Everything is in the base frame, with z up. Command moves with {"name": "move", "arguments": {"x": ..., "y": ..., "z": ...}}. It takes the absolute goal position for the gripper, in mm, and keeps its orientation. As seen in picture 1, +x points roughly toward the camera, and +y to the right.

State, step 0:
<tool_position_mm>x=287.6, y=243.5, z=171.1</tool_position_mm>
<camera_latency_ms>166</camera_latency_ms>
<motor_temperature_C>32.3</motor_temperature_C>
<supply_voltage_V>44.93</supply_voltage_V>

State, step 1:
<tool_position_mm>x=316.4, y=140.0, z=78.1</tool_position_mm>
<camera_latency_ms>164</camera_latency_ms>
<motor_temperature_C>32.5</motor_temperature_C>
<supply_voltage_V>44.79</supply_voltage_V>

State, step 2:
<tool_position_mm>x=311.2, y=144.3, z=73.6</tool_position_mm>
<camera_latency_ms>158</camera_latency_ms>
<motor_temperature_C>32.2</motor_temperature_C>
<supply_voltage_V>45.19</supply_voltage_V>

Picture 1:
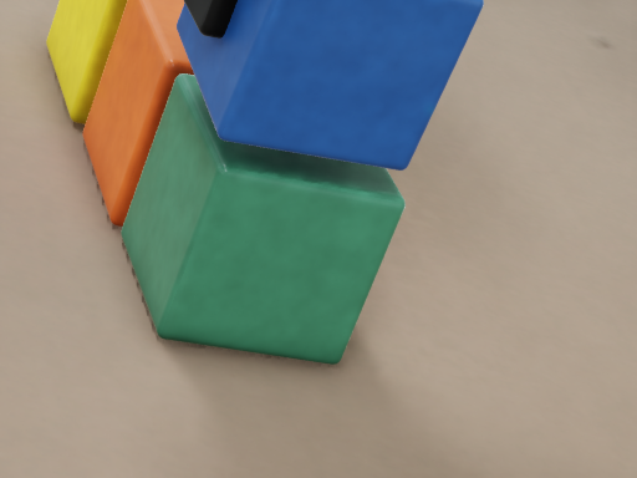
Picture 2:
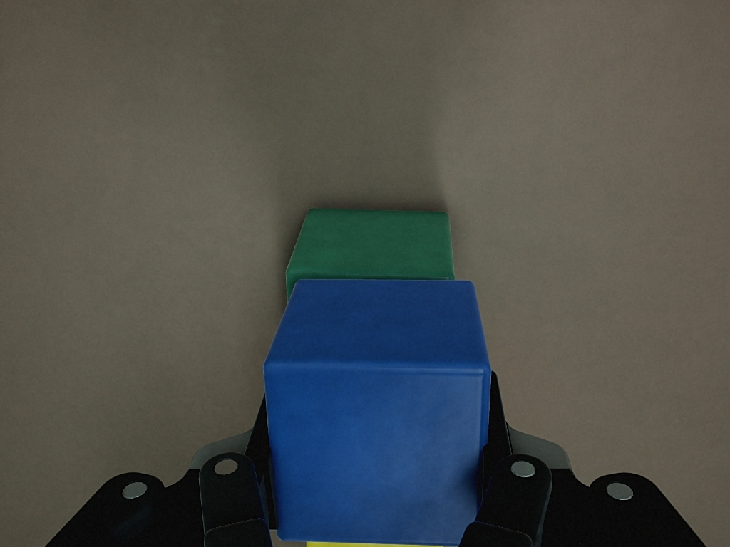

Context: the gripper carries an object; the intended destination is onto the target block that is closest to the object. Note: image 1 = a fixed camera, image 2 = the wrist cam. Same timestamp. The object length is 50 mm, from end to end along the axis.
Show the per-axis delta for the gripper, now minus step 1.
x=-5.2, y=4.3, z=-4.5
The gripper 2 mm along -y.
{"name": "move", "arguments": {"x": 311.2, "y": 142.3, "z": 73.6}}
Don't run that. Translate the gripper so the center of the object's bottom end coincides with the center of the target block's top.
{"name": "move", "arguments": {"x": 306.9, "y": 148.6, "z": 63.4}}
